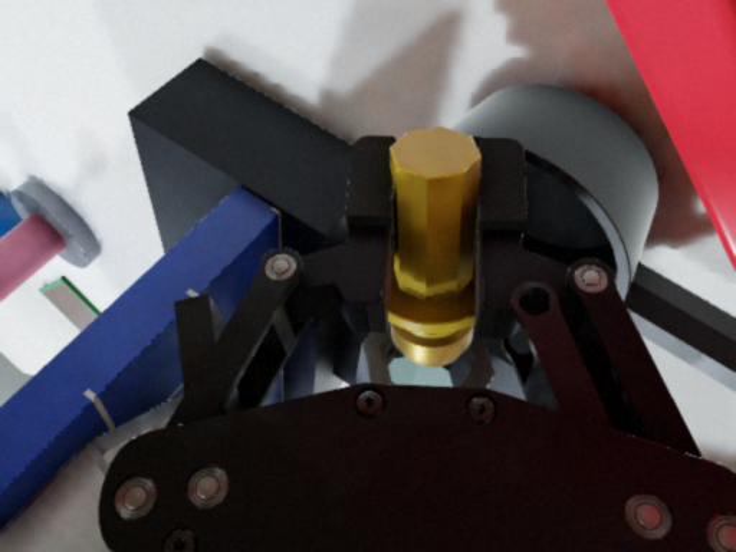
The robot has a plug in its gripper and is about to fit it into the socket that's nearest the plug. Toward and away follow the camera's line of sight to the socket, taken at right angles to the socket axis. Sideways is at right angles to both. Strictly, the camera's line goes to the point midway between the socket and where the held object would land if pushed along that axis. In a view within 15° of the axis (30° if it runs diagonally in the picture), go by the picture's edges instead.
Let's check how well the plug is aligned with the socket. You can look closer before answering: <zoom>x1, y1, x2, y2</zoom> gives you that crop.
<zoom>230, 90, 680, 540</zoom>
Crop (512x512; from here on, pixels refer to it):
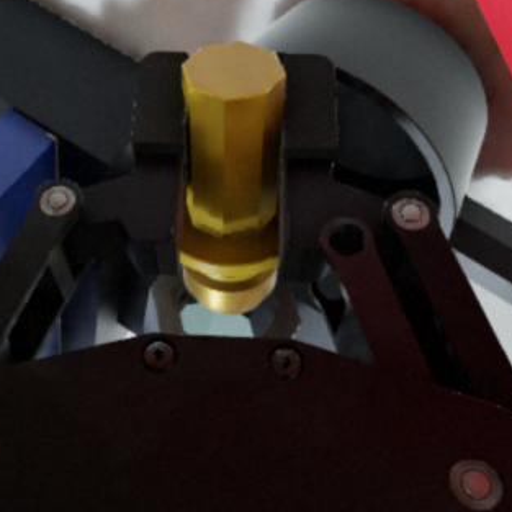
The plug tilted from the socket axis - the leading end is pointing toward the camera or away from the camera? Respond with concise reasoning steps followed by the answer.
Leading end at [229, 286]
50 mm back along its center line: [232, 79]
If it were straight, that would be at [287, 131]
The difference has a component of 38.8 px away from the camera
At about 4.99 px/mm, that's 38.8 / 4.99 = 7.8 mm
Its rear end leans asin(7.8 / 50) = 9° that way, so its leading end points toward the camera
=> toward
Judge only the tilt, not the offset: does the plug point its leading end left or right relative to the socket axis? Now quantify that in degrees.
right, 12°
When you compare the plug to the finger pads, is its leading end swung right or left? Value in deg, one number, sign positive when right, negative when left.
0
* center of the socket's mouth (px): [226, 303]
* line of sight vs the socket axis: 28°
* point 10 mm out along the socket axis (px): [235, 280]
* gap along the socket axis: 3.6 mm
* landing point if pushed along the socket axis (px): [226, 294]
